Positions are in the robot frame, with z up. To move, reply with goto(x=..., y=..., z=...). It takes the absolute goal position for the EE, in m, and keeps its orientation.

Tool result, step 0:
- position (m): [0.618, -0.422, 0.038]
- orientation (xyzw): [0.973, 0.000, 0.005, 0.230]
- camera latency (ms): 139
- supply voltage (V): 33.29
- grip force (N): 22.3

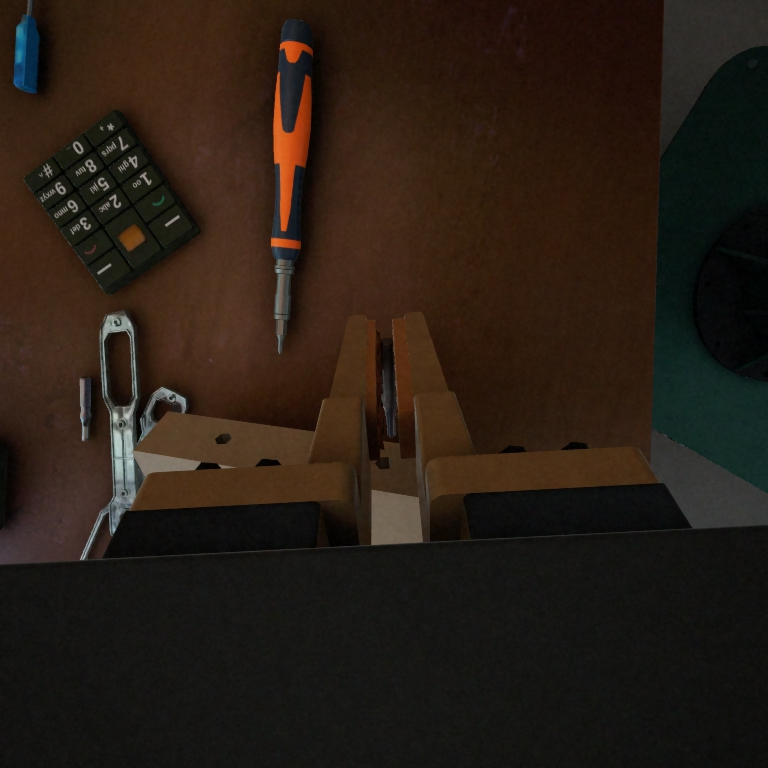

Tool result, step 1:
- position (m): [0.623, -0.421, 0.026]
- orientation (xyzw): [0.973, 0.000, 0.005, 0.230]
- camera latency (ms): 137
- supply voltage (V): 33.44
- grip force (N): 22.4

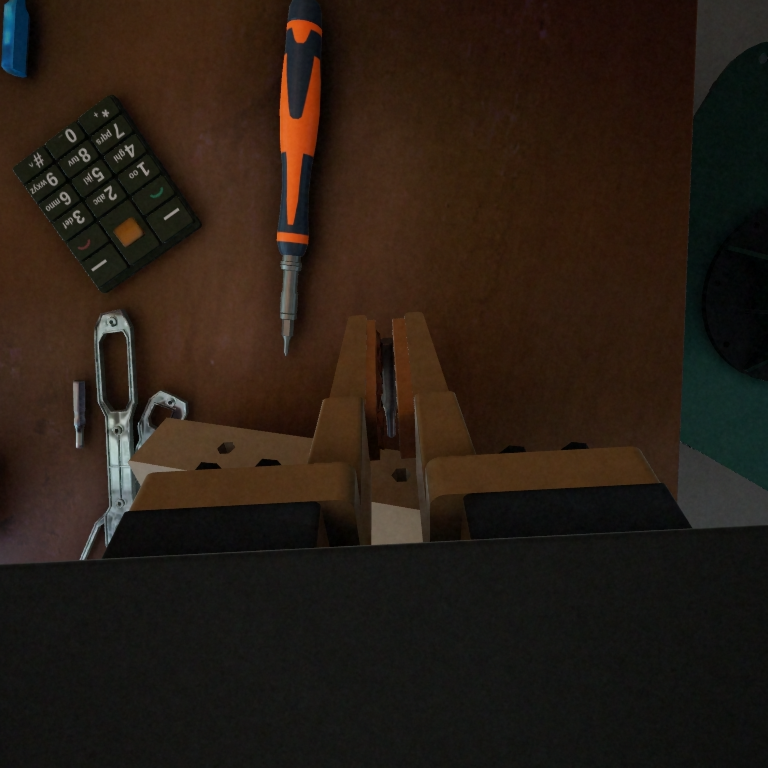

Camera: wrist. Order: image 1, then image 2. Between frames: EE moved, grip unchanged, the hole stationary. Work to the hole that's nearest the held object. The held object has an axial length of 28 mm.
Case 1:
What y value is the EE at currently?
-0.421
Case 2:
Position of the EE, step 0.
[0.618, -0.422, 0.038]
